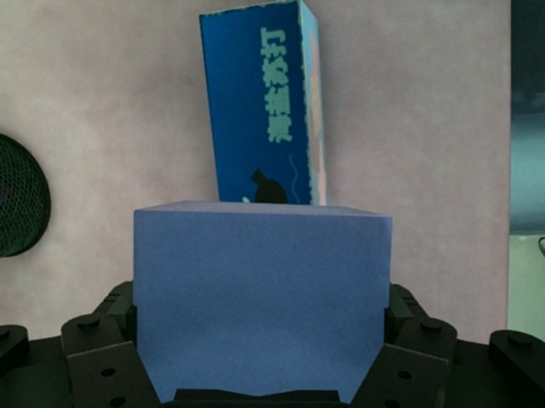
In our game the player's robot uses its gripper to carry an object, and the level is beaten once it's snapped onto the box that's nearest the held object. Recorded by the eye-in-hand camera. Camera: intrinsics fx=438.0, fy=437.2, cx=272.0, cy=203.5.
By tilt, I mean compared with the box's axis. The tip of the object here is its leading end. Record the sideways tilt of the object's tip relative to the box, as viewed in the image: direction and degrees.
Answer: Left, 12°

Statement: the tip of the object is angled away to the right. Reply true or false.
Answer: false

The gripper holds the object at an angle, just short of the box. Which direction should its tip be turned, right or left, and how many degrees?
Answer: Right, 12 degrees

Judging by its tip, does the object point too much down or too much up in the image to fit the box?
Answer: down

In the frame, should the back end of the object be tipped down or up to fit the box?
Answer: down

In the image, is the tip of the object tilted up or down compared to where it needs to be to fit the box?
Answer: down

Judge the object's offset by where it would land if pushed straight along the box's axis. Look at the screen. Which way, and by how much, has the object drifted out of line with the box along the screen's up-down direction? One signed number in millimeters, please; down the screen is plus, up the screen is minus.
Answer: +12.6 mm

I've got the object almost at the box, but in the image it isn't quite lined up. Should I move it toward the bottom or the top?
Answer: top

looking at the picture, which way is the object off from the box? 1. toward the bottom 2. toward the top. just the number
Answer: 1

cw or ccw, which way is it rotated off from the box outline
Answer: cw

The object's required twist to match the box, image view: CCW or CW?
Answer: CCW

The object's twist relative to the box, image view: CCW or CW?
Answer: CW

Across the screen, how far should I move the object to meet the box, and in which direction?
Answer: 1.5 mm to the left

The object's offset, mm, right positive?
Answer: 1.5 mm
